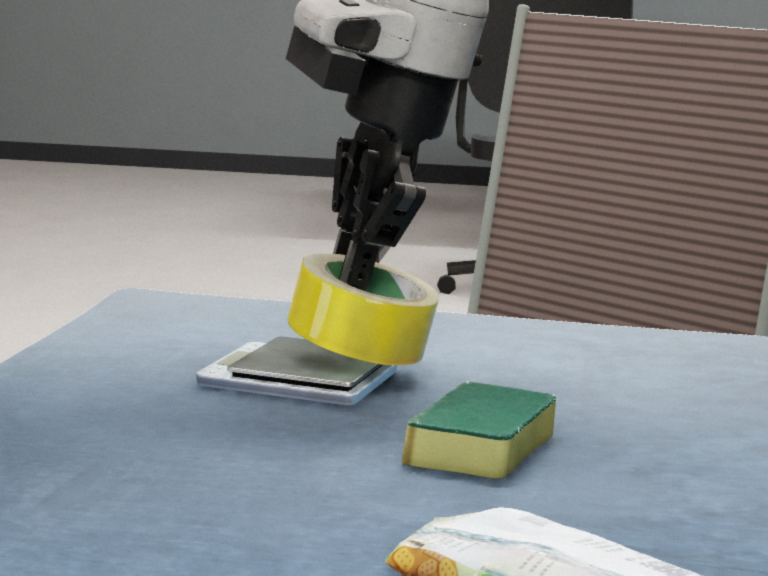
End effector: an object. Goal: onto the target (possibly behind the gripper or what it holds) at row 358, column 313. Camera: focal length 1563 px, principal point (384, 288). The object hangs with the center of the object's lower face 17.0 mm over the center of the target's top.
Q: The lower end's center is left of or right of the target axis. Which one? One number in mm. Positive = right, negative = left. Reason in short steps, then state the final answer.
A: Lower end at (355, 337), target at (313, 358)
Gap along the axis ≈ 17.0 mm
Pushed straight on, it lands at (355, 359)
Its miss has a component of 42.0 px right
Scale that way ≈ 1.35 px/mm
Offset = 42.0 / 1.35 = 31.1 mm
Answer: 31.1

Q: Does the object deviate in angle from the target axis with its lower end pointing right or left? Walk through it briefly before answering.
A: Lower end at (355, 337)
30 mm back along its center line: (366, 299)
If it were straight, that would be at (356, 297)
The difference has a component of 9.9 px right
At about 1.36 px/mm, that's 9.9 / 1.36 = 7.3 mm
Its upper end leans asin(7.3 / 30) = 14° that way, so its lower end points left
Answer: Left

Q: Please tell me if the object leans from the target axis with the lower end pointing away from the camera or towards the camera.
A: Away

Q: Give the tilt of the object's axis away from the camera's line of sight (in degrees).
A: 73

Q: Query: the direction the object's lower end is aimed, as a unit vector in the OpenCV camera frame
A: [-0.27, 0.93, 0.26]

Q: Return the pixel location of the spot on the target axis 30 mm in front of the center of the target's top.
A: (314, 318)
